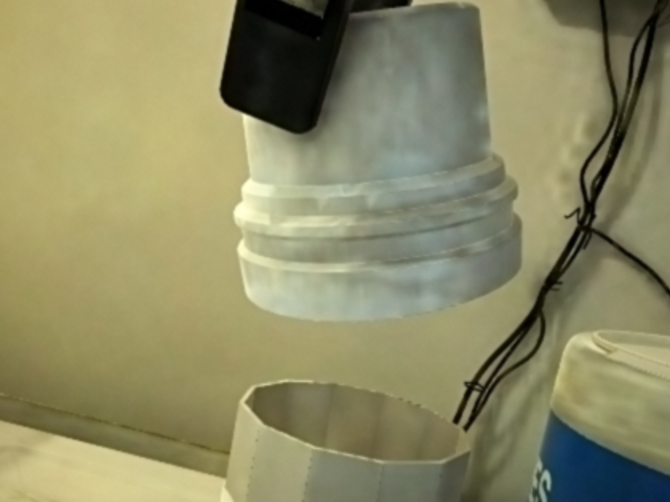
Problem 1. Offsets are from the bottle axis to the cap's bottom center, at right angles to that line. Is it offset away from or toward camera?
Toward
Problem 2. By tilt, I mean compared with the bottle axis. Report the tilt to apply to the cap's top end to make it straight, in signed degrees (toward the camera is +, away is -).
-11.4°
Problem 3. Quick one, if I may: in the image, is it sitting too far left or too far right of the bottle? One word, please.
left
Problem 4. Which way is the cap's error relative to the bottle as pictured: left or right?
Left
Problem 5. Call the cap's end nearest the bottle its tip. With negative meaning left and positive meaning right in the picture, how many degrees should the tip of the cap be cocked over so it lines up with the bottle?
-16.3°
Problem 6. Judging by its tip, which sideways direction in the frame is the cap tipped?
Right
